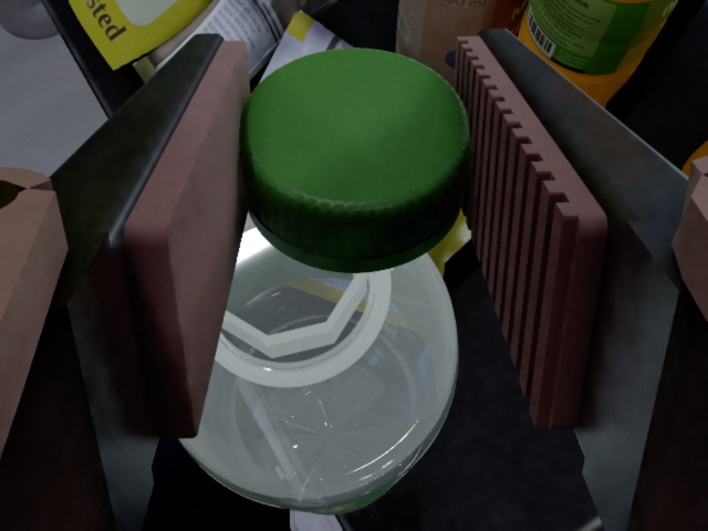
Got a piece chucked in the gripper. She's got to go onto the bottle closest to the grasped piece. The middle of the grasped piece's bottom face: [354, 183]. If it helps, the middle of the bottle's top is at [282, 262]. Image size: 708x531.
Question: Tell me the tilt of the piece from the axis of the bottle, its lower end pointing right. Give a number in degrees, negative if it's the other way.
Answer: -3

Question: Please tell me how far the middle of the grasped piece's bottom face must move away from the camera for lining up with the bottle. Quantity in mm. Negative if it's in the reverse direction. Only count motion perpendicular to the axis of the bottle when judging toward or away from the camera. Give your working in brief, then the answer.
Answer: Lower end at [354, 183], bottle at [282, 262]
Gap along the axis ≈ 8.0 mm
Pushed straight on, it lands at [354, 206]
Its miss has a component of 45.9 px farther from the camera
Scale that way ≈ 6.65 px/mm
Offset = 45.9 / 6.65 = 6.9 mm
So: -6.9

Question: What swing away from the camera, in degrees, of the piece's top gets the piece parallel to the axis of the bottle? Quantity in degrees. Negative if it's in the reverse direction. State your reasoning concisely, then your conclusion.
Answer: Lower end at [354, 183]
10 mm back along its center line: [354, 129]
If it were straight, that would be at [353, 149]
The difference has a component of 22.0 px farther from the camera
At about 7.42 px/mm, that's 22.0 / 7.42 = 3.0 mm
Its top leans asin(3.0 / 10) = 17° that way, so its lower end points closer to the camera
So: -17

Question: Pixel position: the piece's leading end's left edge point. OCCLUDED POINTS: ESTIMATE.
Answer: [244, 194]

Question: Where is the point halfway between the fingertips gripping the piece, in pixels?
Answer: [352, 111]

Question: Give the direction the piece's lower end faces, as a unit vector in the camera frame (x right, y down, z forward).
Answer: [0.00, 0.58, 0.81]

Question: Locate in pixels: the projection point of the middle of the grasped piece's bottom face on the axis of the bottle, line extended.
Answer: [276, 243]
